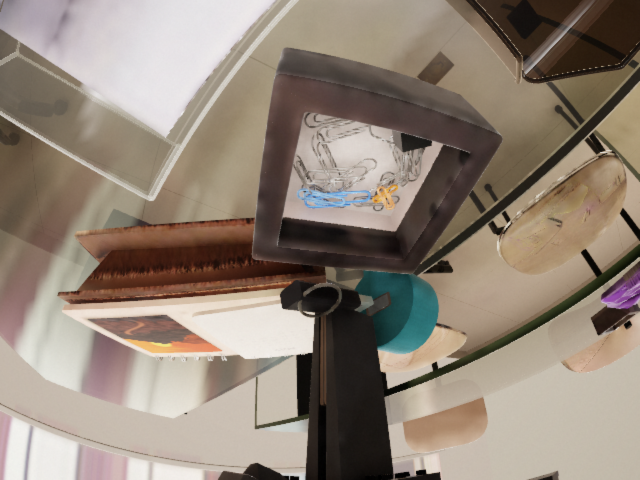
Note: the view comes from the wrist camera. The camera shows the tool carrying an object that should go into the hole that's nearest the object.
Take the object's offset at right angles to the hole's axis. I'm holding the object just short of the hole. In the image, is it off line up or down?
down

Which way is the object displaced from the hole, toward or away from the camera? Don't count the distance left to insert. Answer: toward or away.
toward

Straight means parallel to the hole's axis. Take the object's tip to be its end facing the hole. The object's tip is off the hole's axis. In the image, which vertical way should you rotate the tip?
Down

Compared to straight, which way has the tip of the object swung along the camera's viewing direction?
Away from the camera

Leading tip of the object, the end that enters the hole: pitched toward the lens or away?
Away
